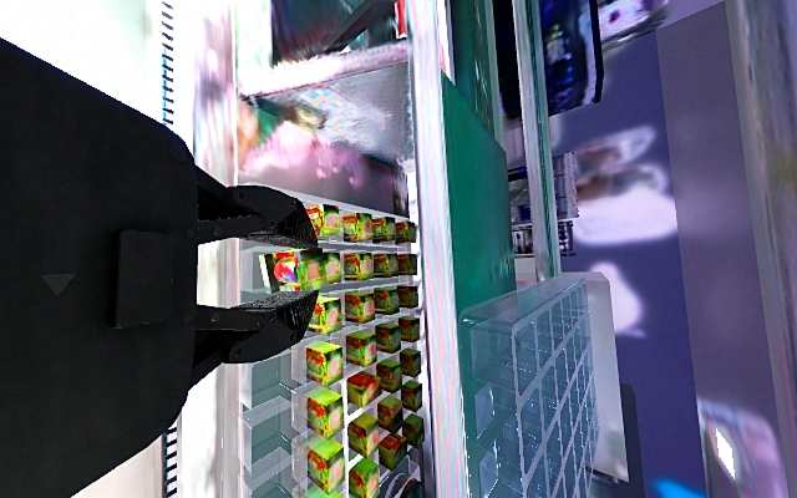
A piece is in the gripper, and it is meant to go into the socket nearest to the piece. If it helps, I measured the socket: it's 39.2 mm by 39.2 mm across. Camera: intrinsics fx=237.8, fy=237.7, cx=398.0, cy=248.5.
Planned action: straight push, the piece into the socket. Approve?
No. Twist the piece 11 degrees clockwise, as seen from its tail end. Then guide it straight in.

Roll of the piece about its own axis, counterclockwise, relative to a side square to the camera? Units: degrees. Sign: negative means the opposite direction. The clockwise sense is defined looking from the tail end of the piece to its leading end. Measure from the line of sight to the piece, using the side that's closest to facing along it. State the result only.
12

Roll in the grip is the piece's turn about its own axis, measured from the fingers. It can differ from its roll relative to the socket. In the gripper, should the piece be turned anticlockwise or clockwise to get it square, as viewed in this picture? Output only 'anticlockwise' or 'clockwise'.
clockwise
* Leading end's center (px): (279, 269)
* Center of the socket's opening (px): (276, 268)
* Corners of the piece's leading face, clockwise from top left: (259, 258), (293, 252), (298, 279), (265, 288)
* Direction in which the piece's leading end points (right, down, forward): [-0.81, 0.06, 0.58]
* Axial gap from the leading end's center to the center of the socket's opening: 3.5 mm
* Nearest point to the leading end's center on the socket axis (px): (278, 268)
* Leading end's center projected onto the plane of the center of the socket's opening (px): (277, 269)
